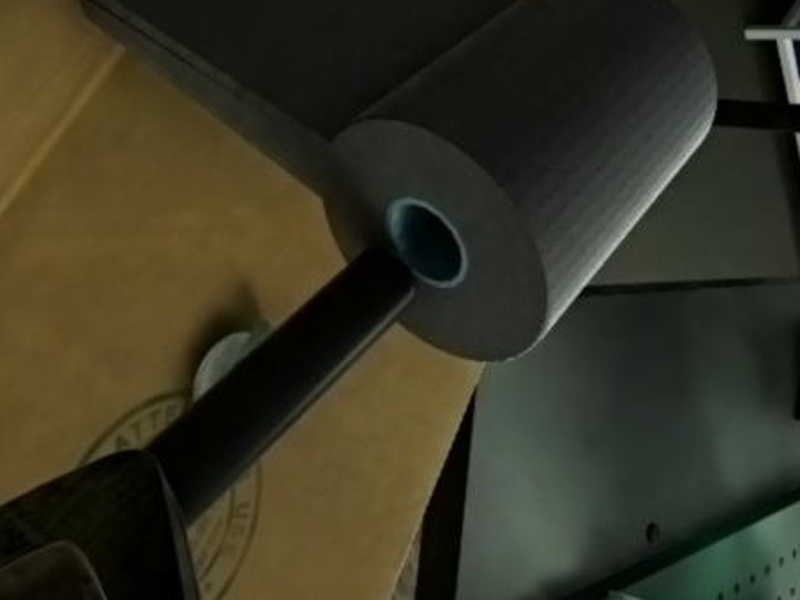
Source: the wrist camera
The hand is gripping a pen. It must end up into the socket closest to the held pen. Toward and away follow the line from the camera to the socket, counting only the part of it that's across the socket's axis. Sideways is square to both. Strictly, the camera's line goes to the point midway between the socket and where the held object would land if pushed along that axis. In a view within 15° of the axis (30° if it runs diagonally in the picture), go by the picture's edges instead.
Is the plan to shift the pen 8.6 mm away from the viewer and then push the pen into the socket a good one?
Not yet. That move goes the wrong way. Swing the pen's tail end 3° toward the viewer, pivoting on its leading end. Shift the pen 8.6 mm toward the viewer. Then guide it straight in.
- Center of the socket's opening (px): [425, 243]
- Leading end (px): [394, 271]
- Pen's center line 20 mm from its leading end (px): [299, 361]
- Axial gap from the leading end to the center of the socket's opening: 1.1 mm
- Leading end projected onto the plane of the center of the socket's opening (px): [399, 267]
